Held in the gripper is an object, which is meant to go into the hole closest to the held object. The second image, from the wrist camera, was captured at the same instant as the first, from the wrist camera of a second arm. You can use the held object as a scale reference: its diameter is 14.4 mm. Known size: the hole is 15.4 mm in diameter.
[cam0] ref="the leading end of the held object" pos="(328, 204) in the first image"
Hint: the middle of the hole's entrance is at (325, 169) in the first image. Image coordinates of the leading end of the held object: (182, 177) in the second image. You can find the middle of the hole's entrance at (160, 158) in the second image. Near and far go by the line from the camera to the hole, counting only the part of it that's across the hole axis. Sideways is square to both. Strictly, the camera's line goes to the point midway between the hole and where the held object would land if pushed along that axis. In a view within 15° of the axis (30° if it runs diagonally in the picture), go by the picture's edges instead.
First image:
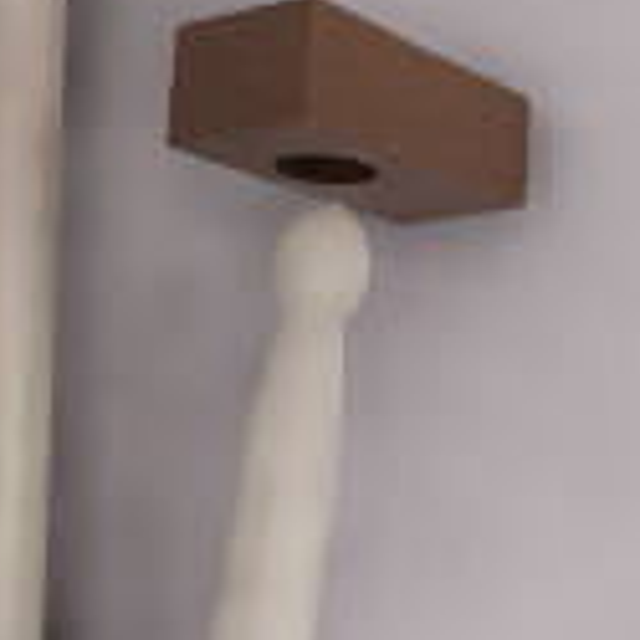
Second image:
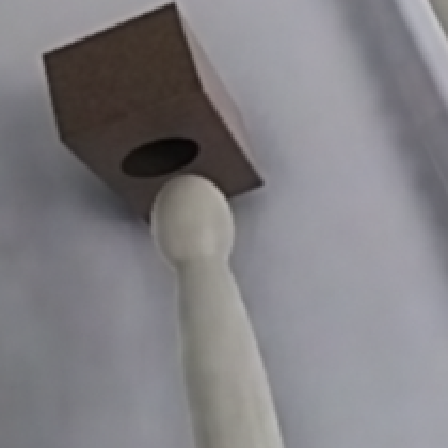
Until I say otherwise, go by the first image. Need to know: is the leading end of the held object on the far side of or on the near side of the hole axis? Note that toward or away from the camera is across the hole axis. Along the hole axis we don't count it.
Near side
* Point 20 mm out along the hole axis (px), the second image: (187, 253)
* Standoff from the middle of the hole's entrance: 6.6 mm
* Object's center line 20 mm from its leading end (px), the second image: (203, 278)

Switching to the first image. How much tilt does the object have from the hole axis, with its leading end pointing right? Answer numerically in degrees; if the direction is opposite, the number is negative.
4

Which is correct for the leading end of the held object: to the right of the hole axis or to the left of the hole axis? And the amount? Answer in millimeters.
0.8 mm right

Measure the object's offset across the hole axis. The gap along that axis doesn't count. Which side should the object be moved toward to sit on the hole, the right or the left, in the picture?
left
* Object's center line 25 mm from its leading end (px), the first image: (303, 366)
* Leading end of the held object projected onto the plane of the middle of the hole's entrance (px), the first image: (331, 162)
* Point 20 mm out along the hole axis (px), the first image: (316, 295)

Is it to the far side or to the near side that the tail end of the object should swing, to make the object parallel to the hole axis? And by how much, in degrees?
2° to the near side

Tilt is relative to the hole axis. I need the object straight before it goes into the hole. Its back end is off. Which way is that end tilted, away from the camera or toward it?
Away from the camera.
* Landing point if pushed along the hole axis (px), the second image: (173, 147)

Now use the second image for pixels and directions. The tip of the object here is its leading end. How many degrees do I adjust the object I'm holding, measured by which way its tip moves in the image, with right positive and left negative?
-5°

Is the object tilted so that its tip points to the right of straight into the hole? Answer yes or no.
yes

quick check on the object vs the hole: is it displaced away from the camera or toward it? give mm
toward the camera, 3.1 mm
